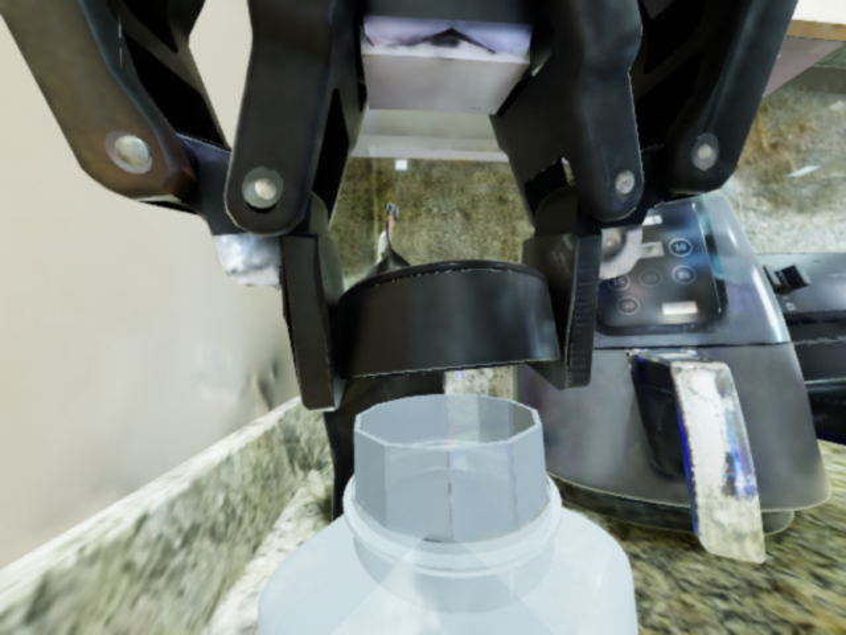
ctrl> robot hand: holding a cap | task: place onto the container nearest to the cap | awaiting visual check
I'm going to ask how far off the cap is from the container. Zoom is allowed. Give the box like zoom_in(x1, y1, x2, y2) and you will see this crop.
zoom_in(220, 150, 650, 580)
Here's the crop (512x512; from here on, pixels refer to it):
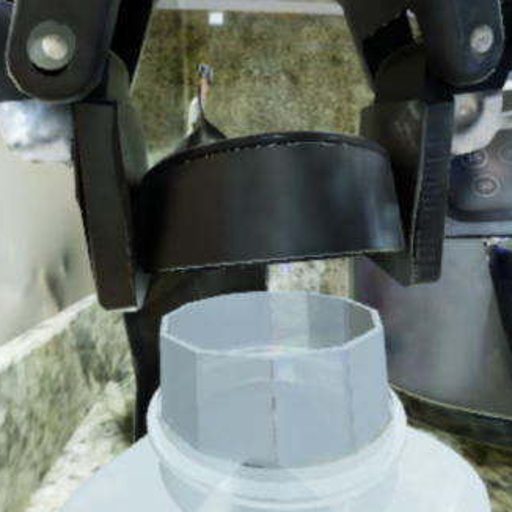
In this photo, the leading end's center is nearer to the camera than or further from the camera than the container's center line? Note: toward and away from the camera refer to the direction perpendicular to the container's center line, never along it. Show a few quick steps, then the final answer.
Leading end at (269, 263), container at (267, 313)
Gap along the axis ≈ 11.9 mm
Pushed straight on, it lands at (272, 318)
Its miss has a component of 4.7 px nearer to the camera
Scale that way ≈ 1.27 px/mm
Offset = 4.7 / 1.27 = 3.7 mm
So: Nearer
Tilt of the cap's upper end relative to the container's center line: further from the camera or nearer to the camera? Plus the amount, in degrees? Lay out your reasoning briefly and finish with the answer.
If it were straight, the cap would be seen about 83° from end-on
It's seen about 91° from end-on
Its upper end leans 91 - 83 = 8° further from the camera, so its leading end points nearer to the camera
So: Further, 8°
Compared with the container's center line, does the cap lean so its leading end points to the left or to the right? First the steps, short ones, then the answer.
Leading end at (269, 263)
10 mm back along its center line: (265, 219)
If it were straight, that would be at (267, 218)
The difference has a component of 2.3 px to the left
At about 4.37 px/mm, that's 2.3 / 4.37 = 0.5 mm
Its upper end leans asin(0.5 / 10) = 3° that way, so its leading end points to the right
So: Right
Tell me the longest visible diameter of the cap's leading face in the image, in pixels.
264 px
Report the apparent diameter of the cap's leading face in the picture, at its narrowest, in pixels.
5 px
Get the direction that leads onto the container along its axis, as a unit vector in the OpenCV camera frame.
[0.04, 1.00, -0.08]
